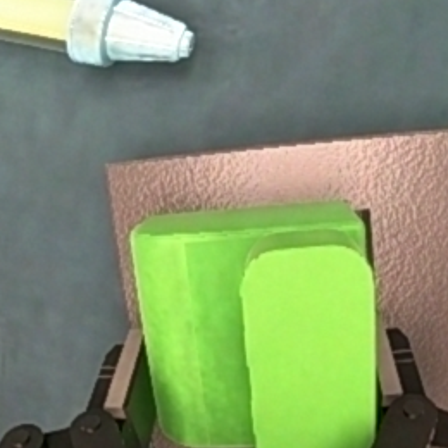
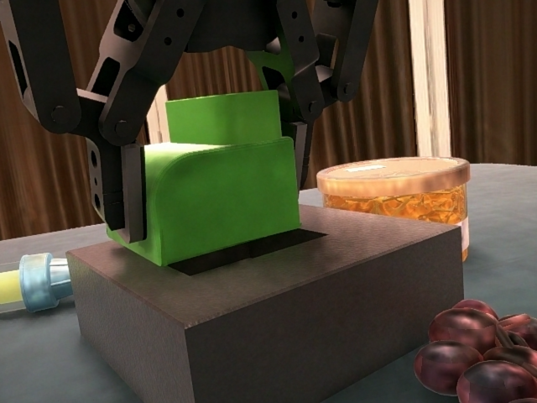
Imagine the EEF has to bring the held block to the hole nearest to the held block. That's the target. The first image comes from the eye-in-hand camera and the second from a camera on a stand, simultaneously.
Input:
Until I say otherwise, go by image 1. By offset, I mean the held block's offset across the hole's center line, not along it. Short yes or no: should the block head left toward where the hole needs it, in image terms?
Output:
No
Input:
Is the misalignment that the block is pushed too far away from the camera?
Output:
No
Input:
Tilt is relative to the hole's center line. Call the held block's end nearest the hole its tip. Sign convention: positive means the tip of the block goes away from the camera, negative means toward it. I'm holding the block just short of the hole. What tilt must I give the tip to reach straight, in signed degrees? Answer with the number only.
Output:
2
